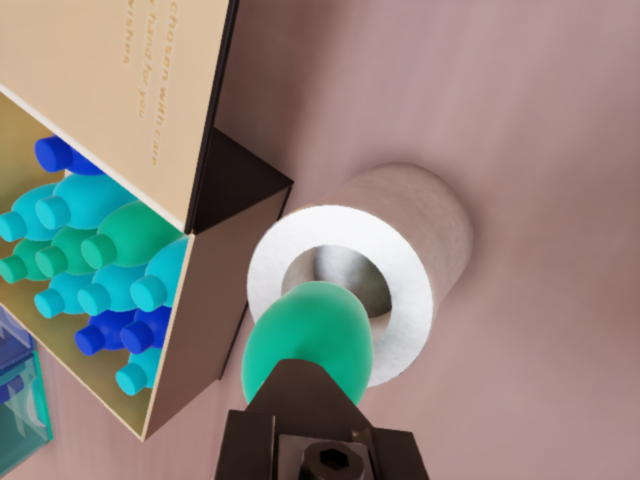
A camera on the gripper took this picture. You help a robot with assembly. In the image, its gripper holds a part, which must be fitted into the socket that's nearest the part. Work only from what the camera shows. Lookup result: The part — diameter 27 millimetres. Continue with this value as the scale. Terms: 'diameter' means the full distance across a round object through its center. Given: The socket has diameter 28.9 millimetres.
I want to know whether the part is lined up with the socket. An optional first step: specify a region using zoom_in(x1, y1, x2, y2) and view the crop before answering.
zoom_in(180, 210, 420, 450)
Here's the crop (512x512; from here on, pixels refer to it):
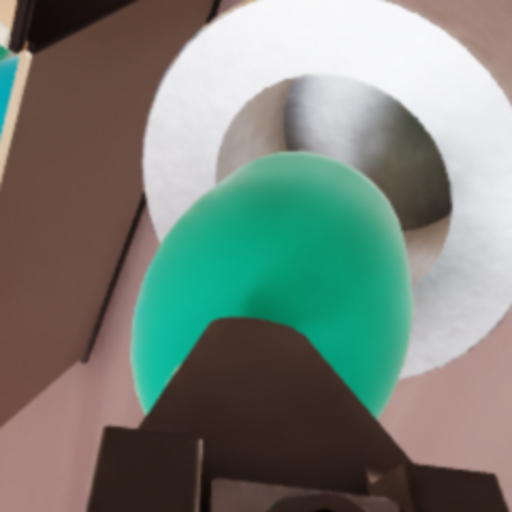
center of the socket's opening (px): [329, 193]
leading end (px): [304, 242]
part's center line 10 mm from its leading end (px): [287, 283]
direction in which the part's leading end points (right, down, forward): [0.18, -0.28, 0.94]
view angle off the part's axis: 28°
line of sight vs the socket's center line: 27°
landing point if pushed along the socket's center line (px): [316, 227]
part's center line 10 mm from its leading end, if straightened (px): [274, 278]
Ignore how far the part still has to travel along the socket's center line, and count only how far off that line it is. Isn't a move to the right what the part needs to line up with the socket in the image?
Yes
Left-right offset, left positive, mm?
2 mm
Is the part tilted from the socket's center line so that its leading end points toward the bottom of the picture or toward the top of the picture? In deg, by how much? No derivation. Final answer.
3° up
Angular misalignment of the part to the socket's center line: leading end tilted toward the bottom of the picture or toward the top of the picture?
up
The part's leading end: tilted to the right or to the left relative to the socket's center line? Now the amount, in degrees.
9° left
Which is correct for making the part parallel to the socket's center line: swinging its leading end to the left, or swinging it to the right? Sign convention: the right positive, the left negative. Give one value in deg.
+9
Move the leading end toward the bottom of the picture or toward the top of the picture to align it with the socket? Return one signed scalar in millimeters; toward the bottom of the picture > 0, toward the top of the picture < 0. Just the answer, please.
-4
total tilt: 9°
